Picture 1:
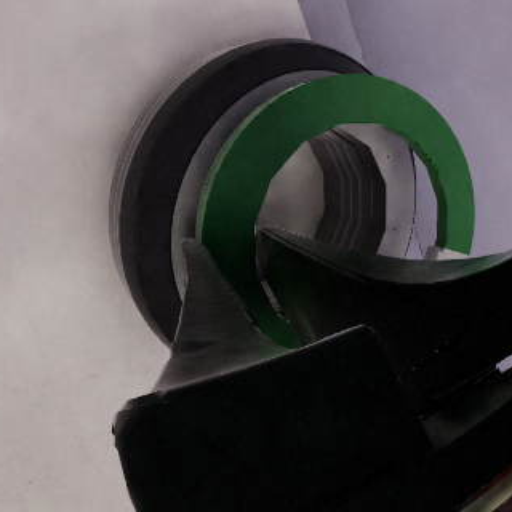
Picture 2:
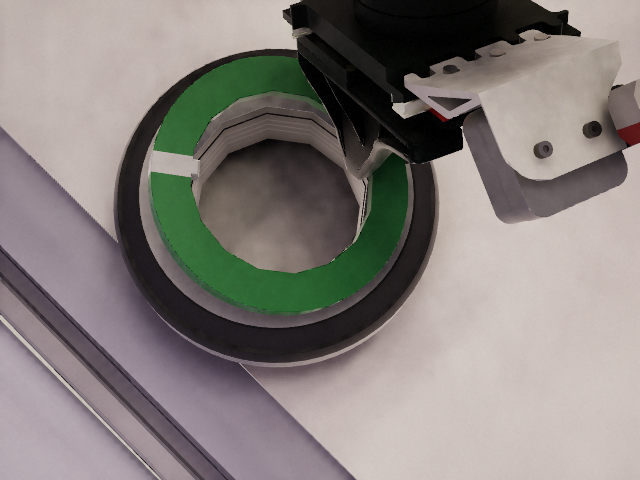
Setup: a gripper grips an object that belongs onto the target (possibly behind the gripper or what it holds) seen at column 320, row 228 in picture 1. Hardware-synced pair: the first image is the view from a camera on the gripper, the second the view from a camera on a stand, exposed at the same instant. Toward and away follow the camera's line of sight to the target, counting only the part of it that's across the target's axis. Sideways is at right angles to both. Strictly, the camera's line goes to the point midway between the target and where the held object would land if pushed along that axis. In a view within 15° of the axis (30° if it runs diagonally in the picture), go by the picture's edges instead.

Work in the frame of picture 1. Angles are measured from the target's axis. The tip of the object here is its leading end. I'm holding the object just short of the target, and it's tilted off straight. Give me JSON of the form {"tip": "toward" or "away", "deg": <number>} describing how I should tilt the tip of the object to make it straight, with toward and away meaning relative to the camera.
{"tip": "toward", "deg": 14}
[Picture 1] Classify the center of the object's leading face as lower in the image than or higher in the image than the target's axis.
Higher
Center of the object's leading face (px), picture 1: (349,231)
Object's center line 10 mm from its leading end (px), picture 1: (362,236)
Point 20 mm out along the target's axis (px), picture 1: (352,239)
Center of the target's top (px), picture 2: (276,191)
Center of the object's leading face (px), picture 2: (278,186)
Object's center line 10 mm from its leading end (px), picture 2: (283,181)
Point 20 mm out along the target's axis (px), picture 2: (276,180)
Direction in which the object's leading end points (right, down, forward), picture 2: [-0.28, 0.21, 0.94]
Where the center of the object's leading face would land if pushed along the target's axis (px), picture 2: (278,197)
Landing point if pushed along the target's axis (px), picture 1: (320,221)
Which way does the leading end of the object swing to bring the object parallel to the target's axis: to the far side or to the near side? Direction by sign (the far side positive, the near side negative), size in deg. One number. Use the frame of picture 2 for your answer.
-1
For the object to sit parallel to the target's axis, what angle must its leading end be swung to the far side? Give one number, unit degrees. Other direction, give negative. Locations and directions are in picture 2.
-1
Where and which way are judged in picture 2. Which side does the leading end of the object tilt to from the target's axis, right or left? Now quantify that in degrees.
14° left
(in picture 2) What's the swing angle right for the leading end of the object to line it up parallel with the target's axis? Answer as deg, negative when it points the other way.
14
